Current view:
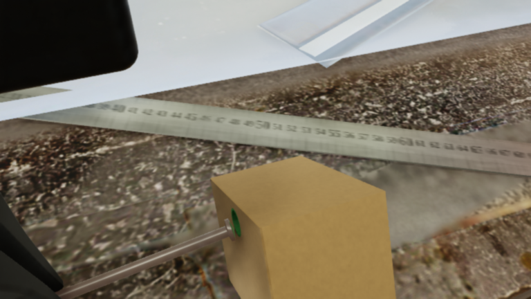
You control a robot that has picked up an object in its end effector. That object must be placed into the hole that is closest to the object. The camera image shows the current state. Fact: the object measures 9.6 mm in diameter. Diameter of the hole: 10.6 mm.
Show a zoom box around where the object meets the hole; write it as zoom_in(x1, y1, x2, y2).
zoom_in(130, 169, 260, 299)
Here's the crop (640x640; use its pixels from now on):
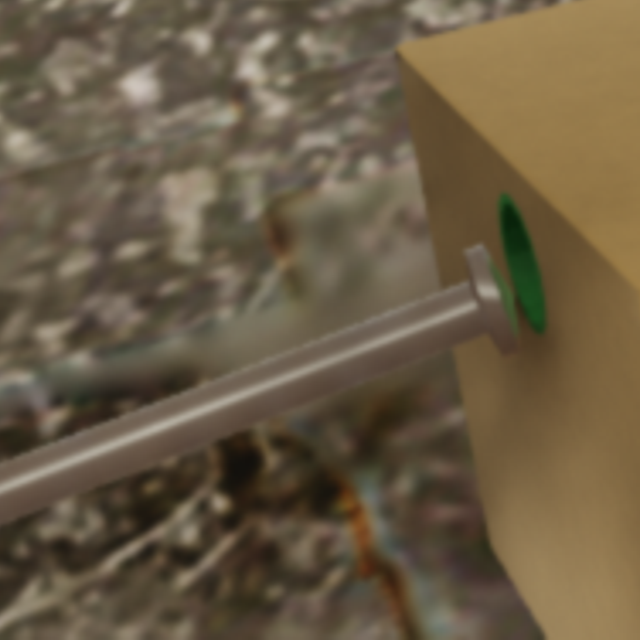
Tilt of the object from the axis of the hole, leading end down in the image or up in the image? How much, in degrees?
5 degrees up
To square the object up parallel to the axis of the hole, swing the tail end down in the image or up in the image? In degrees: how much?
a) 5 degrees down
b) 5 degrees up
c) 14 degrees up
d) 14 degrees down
b
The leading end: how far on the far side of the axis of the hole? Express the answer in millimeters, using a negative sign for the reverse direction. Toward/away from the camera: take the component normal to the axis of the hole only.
0.9
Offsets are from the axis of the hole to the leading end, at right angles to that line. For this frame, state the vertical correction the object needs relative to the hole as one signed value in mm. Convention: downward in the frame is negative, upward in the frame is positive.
+2.2 mm
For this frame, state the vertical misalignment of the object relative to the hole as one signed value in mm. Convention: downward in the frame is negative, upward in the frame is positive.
-2.2 mm
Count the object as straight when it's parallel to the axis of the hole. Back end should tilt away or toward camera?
toward
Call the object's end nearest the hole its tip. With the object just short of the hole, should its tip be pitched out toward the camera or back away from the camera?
Back away from the camera
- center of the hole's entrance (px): (521, 263)
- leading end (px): (512, 294)
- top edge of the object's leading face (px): (492, 239)
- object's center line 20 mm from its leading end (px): (284, 383)
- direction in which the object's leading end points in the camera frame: [0.93, -0.35, 0.12]
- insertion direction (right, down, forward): [0.93, -0.22, 0.30]
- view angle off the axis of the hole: 78 degrees
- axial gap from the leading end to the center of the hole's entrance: 1.2 mm
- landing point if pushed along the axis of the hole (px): (526, 290)
